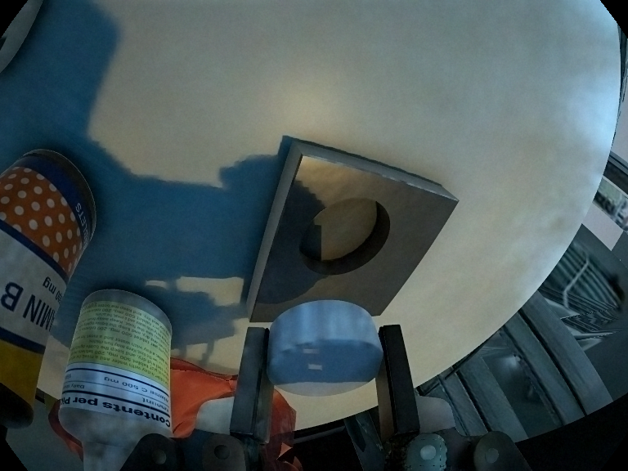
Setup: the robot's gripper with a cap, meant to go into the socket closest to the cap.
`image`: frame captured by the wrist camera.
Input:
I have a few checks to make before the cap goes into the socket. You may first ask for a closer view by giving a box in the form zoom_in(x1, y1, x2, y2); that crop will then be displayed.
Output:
zoom_in(210, 190, 470, 450)
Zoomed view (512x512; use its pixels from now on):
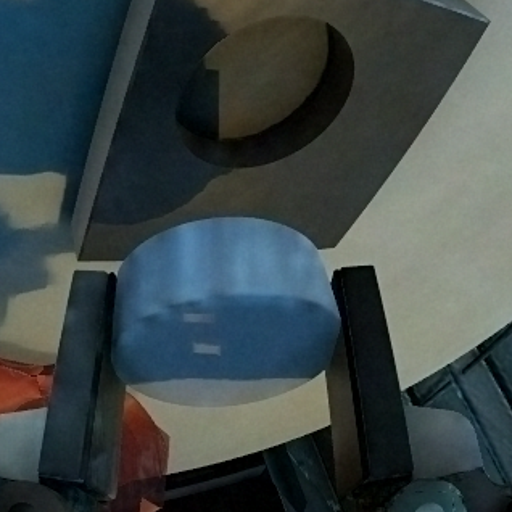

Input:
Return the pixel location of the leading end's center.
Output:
[220, 290]

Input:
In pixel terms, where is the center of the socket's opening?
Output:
[269, 99]

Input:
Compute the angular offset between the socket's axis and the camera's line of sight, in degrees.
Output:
47 degrees

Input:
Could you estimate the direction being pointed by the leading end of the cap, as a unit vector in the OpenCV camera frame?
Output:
[-0.08, -0.50, 0.86]

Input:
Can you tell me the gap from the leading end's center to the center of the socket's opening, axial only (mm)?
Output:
30 mm

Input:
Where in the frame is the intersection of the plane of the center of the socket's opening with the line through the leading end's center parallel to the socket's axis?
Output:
[179, 175]

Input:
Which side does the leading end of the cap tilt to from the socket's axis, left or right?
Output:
Right

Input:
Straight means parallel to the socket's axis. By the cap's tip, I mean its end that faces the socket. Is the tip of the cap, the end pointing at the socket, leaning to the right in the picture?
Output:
Yes

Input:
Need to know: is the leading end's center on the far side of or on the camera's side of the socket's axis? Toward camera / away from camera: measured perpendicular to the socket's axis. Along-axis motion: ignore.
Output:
Far side

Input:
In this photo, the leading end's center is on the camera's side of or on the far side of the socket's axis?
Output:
Far side

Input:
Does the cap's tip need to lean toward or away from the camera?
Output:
It needs to lean toward the camera.

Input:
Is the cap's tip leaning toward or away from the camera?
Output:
It's leaning away from the camera.
